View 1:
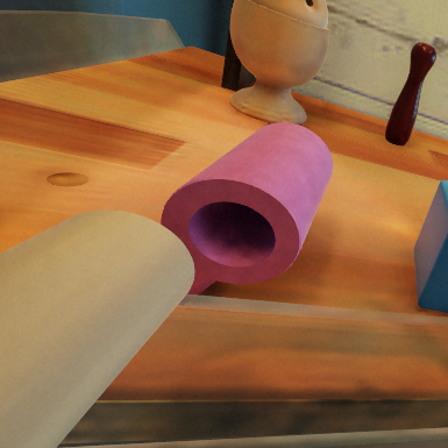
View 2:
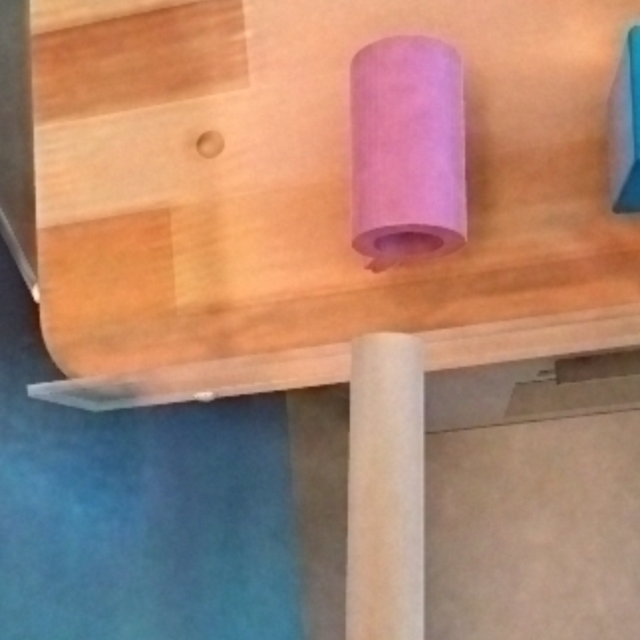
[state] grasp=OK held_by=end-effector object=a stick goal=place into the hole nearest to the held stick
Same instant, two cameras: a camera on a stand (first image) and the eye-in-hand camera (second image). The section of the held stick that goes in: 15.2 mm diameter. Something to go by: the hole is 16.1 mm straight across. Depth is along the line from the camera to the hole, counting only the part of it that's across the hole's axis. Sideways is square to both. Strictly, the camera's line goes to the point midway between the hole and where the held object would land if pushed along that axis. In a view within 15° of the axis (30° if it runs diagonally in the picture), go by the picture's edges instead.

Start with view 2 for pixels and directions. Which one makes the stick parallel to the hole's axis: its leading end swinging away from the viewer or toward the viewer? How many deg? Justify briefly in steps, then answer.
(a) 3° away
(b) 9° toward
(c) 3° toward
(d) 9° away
If it were straight, the stick would be seen about 79° from end-on
It's seen about 76° from end-on
Its rear end leans 79 - 76 = 3° toward the viewer, so its leading end points away from the viewer
=> c

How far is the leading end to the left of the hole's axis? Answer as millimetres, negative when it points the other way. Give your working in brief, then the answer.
Leading end at (387, 340), hole at (408, 244)
Gap along the axis ≈ 24.4 mm
Pushed straight in, it lands at (386, 227)
Its miss has a component of 21.6 px to the left
Scale that way ≈ 4.58 px/mm
Offset = 21.6 / 4.58 = 4.7 mm
=> 4.7

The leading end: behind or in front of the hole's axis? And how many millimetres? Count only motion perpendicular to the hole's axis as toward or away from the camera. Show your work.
View 2: leading end at (387, 340), hole at (408, 244)
View 1: leading end at (128, 262), hole at (233, 236)
Let g be the gap along the axis, d the offset away from view 2's camera, and s the offset to the right in view 2
s ≈ -4.7 mm
In view 2 it looks 19.5 mm out along the axis: 0.95 g + 0.32 d = 19.5
In view 1 it looks 8.3 mm out along the axis: 0.64 g + 0.74 d - 0.21 s = 8.3
Solving: g = 24.3 mm, d = -11.1 mm
=> 11.1 mm in front
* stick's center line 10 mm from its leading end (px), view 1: (53, 321)
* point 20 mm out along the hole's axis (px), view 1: (177, 308)
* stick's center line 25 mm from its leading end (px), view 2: (385, 460)
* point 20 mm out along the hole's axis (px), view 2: (409, 330)
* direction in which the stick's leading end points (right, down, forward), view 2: [0.02, -0.98, 0.18]
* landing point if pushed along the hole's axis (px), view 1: (220, 182)
